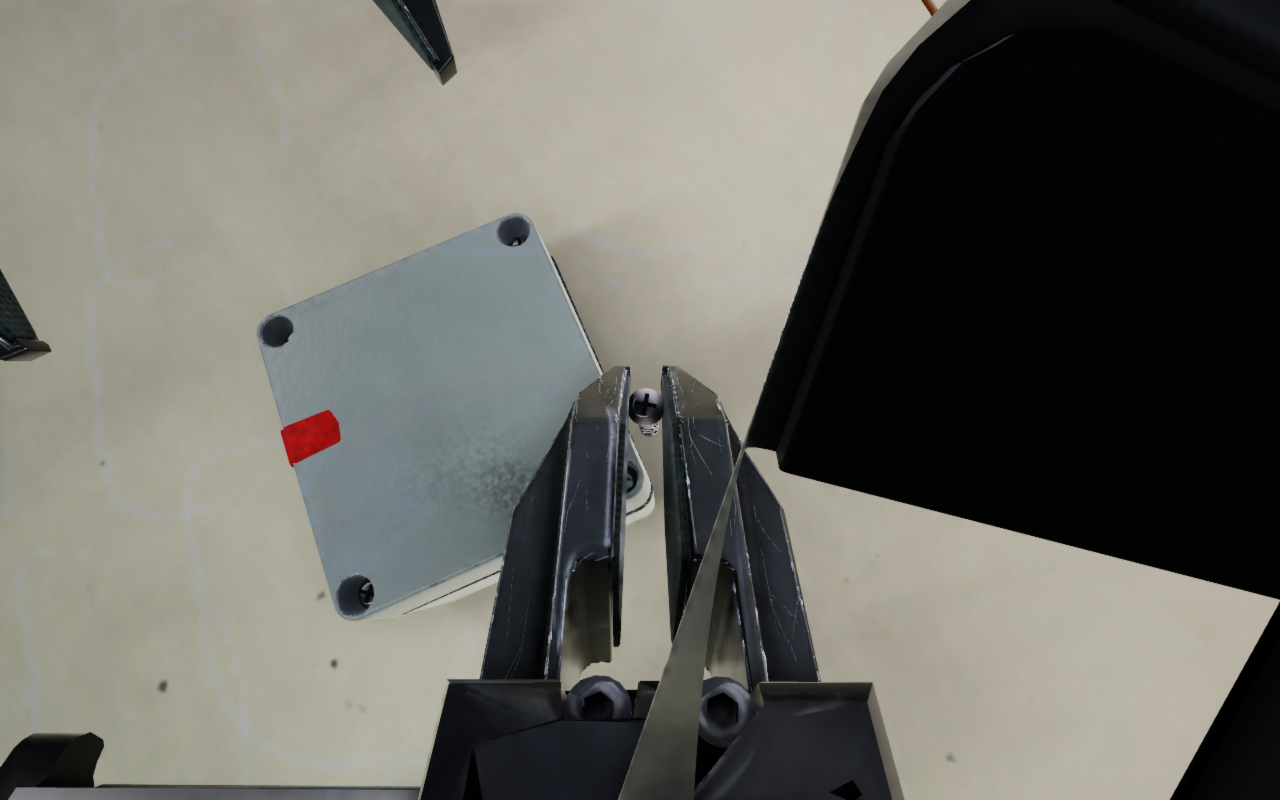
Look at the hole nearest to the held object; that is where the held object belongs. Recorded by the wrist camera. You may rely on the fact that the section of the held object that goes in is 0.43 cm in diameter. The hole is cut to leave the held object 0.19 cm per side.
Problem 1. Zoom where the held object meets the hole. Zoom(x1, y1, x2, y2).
zoom(560, 330, 780, 550)
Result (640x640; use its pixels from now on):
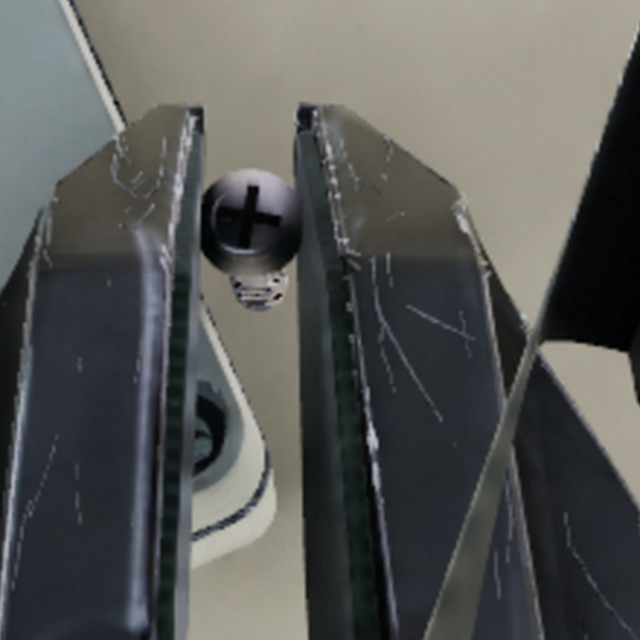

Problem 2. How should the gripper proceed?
Move the held object 6.8 mm left and 10.7 mm down in the image. Then push it straight in.

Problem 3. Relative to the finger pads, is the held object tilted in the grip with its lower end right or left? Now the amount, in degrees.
right, 4 deg
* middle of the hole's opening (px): [173, 426]
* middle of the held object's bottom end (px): [260, 287]
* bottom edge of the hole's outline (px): [172, 480]
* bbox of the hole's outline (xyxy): [120, 373, 226, 480]
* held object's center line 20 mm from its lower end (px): [250, 230]
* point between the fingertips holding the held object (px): [248, 129]
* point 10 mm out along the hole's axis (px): [160, 408]
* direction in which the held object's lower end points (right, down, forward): [0.05, 0.24, 0.97]

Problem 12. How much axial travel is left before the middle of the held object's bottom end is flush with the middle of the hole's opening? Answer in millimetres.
Unclear from nearly end-on: probably 0 to 7 mm. A side view would settle it.
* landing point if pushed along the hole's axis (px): [260, 288]
